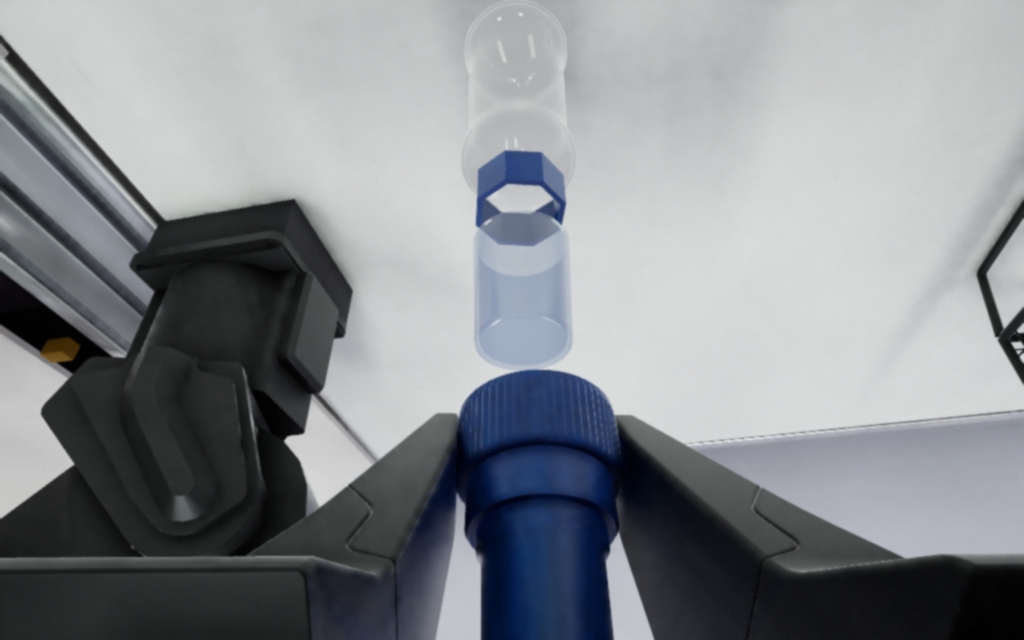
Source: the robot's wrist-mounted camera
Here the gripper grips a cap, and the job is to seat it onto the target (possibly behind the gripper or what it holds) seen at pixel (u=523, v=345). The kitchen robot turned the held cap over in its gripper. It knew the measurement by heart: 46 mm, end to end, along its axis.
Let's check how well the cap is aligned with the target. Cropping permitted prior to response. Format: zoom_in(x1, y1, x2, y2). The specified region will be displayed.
zoom_in(210, 110, 740, 640)
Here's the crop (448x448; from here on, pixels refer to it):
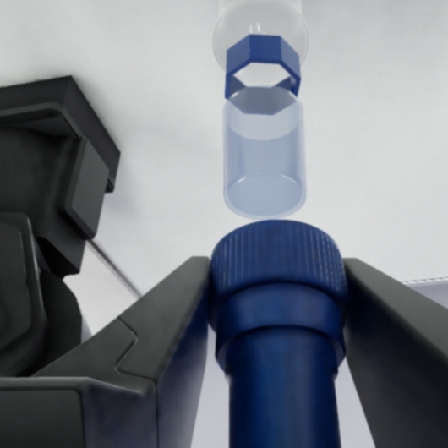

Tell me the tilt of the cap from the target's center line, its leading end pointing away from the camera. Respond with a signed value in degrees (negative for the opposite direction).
11

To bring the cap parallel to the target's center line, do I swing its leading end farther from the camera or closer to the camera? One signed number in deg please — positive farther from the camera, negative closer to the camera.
-11

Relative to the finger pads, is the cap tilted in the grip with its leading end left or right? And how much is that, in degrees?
Right, 1 degree

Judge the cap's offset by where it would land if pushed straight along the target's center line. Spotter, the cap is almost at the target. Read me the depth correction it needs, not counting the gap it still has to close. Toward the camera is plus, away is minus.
-4 mm

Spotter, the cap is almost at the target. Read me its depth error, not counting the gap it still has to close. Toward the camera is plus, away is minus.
+4 mm

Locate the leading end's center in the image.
[275, 263]

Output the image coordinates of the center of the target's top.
[265, 199]

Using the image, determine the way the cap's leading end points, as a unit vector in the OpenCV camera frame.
[-0.01, -0.67, 0.74]

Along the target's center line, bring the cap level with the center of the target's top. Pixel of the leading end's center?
[272, 189]

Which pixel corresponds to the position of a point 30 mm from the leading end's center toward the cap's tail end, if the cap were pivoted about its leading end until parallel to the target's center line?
[281, 414]
